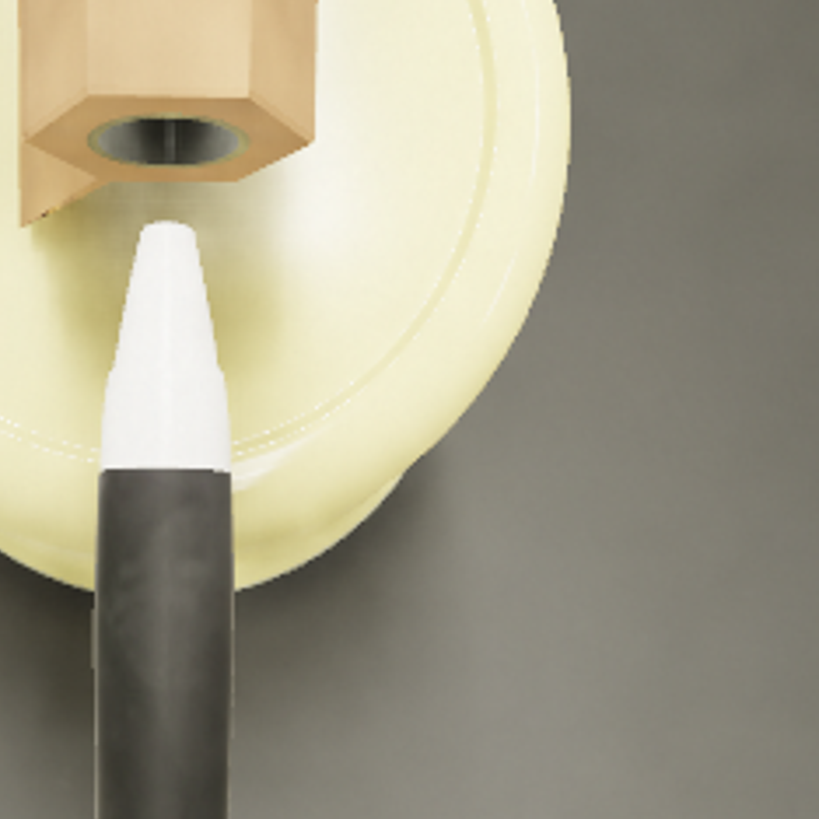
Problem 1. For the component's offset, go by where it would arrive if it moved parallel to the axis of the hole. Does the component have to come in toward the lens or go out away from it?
out
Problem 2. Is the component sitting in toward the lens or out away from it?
in
